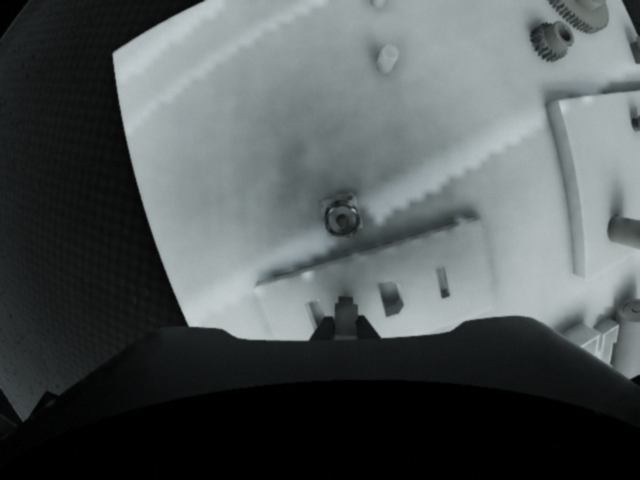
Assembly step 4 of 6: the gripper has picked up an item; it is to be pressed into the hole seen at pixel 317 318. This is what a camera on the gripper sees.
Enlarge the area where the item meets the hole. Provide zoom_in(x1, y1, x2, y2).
zoom_in(290, 250, 400, 360)
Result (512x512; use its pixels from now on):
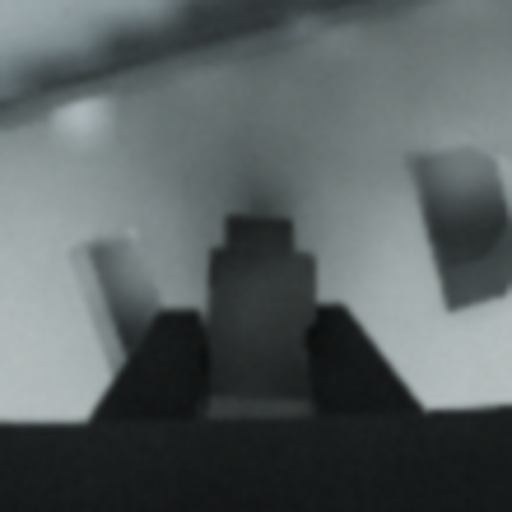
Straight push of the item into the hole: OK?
Not yet. Swing the item's tail end 7 degrees nearer to the camera, pivoting on its leading end. Turn it 21 degrees anticlockwise, as seen from its tail end. Move the item 12.6 mm to the left and 4.1 mm further from the camera. Then slide it straight in.
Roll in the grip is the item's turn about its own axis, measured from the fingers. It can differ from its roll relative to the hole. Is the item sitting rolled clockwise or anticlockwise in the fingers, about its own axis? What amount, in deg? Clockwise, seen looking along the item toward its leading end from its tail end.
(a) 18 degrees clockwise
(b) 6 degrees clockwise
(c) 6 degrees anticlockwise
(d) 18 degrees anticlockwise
b
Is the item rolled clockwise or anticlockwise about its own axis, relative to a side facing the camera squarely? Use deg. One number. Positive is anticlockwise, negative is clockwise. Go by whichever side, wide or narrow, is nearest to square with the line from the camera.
-7
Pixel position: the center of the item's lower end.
(251, 294)
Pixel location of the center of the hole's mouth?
(129, 320)
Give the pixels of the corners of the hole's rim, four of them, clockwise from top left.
(65, 247), (135, 228), (190, 389), (123, 406)
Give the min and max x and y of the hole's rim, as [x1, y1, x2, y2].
[65, 228, 190, 406]
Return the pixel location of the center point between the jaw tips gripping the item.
(241, 347)
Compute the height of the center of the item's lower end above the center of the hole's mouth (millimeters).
1.5 mm
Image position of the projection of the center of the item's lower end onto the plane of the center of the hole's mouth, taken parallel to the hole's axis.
(250, 288)
